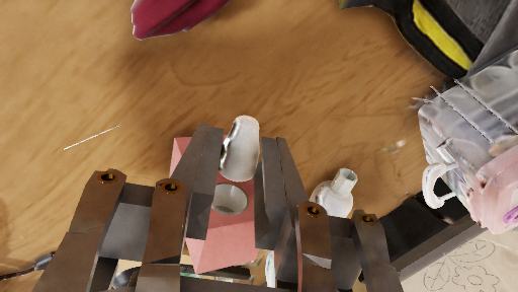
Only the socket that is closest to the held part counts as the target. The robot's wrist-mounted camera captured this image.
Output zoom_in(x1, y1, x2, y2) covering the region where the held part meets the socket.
zoom_in(140, 70, 310, 240)
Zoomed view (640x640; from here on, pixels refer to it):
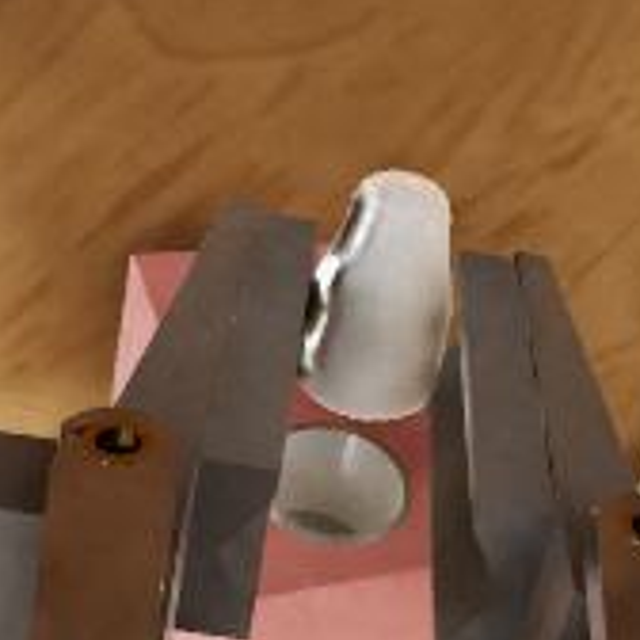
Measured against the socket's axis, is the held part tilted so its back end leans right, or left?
left
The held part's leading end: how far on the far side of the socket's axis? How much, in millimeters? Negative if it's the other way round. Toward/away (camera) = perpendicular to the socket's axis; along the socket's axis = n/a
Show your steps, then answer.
Leading end at (360, 381), socket at (332, 481)
Gap along the axis ≈ 16.5 mm
Pushed straight in, it lands at (336, 464)
Its miss has a component of 16.8 px farther from the camera
Scale that way ≈ 5.13 px/mm
Offset = 16.8 / 5.13 = 3.3 mm
=> 3.3
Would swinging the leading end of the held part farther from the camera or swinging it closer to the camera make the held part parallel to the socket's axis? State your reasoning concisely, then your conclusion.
Leading end at (360, 381)
30 mm back along its center line: (410, 188)
If it were straight, that would be at (413, 203)
The difference has a component of 14.5 px farther from the camera
At about 4.48 px/mm, that's 14.5 / 4.48 = 3.2 mm
Its back end leans asin(3.2 / 30) = 6° that way, so its leading end points closer to the camera
=> farther
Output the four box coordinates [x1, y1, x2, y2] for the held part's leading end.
[290, 339, 430, 426]
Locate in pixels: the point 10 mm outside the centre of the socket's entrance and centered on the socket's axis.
(347, 431)
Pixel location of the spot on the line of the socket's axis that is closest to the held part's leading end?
(357, 397)
